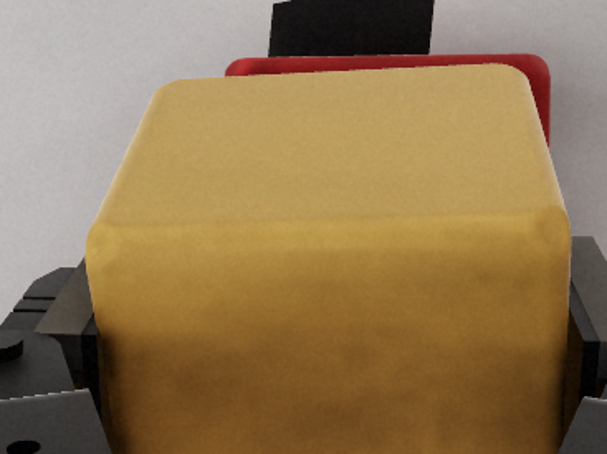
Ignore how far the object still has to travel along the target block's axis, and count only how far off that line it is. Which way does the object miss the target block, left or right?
left
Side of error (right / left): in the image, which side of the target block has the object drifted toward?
Left
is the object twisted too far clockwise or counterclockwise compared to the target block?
counterclockwise
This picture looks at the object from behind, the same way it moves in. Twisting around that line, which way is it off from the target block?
Counterclockwise.
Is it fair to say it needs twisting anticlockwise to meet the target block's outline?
No
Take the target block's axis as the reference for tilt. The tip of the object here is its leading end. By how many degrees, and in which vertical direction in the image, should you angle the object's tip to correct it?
24° down
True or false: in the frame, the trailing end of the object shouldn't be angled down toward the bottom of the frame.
True
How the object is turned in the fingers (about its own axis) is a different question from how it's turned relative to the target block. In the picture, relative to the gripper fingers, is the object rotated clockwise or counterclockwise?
It's rotated counterclockwise.
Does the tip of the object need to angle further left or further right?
Further left
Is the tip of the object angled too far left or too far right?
Too far right
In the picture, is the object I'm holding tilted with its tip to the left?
No
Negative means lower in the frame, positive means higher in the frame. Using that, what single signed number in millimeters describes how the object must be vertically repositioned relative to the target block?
+1.8 mm
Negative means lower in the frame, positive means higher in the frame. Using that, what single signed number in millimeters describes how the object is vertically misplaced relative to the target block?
-1.8 mm
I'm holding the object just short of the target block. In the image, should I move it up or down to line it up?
up
